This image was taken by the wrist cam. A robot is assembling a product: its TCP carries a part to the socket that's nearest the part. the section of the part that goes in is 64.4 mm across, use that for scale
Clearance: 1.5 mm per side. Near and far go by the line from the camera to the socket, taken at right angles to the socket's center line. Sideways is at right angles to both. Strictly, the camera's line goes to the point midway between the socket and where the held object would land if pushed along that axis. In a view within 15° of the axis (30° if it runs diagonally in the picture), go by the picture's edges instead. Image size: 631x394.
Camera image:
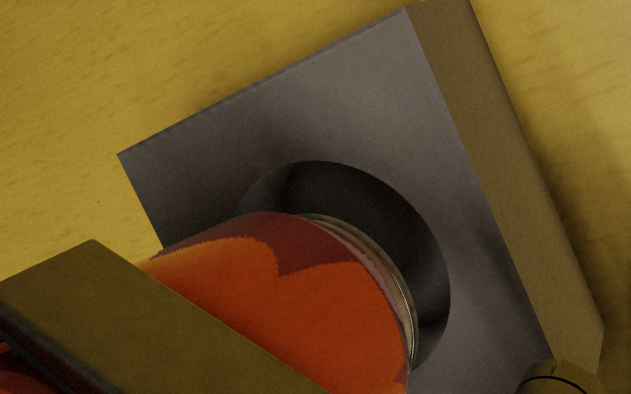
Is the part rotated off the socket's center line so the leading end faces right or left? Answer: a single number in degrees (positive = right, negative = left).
8
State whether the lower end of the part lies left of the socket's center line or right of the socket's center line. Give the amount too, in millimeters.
5 mm right
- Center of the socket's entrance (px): x=330, y=277
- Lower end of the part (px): x=327, y=309
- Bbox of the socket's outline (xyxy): [228, 161, 450, 384]
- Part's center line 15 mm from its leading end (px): x=294, y=333
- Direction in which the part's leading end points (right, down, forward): [0.57, -0.27, 0.78]
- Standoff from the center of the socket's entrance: 10 mm
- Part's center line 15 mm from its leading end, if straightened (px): x=301, y=337
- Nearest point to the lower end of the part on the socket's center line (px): x=314, y=293
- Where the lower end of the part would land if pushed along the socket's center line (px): x=343, y=292
